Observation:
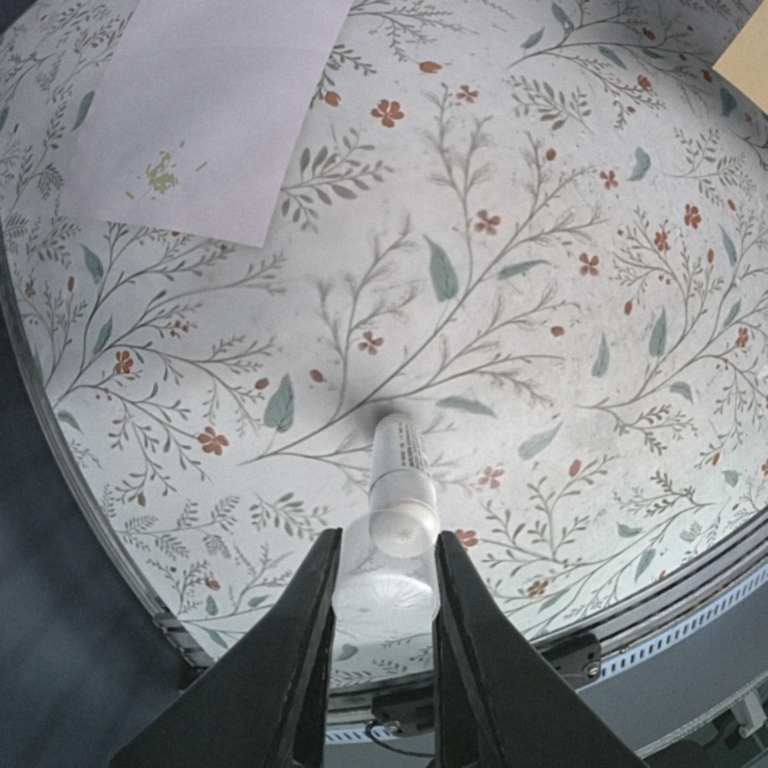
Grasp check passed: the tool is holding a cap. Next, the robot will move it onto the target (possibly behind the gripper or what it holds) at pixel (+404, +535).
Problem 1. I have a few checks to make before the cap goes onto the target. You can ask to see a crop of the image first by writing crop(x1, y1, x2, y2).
crop(310, 420, 500, 610)
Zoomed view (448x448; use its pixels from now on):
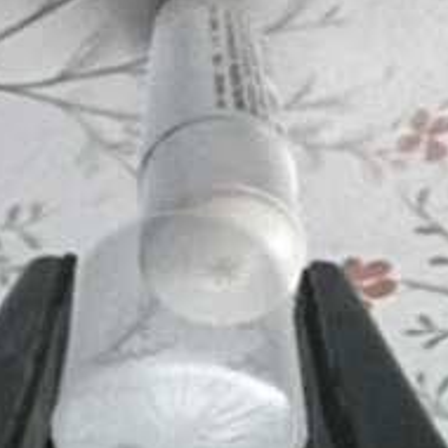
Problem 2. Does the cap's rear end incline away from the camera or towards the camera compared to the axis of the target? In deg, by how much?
towards, 1°
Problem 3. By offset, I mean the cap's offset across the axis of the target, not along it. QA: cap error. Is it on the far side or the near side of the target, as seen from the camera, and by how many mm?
Near side, 5.0 mm
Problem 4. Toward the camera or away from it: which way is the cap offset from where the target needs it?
Toward
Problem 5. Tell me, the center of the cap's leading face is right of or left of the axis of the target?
left
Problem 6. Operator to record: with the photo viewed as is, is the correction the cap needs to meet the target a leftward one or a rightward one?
Rightward
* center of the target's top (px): (223, 271)
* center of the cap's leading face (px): (181, 299)
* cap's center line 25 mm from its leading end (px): (179, 442)
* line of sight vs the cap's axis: 36°
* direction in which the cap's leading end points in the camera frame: [0.01, -0.21, 0.98]
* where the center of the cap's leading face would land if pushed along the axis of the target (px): (181, 243)
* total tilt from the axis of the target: 1°
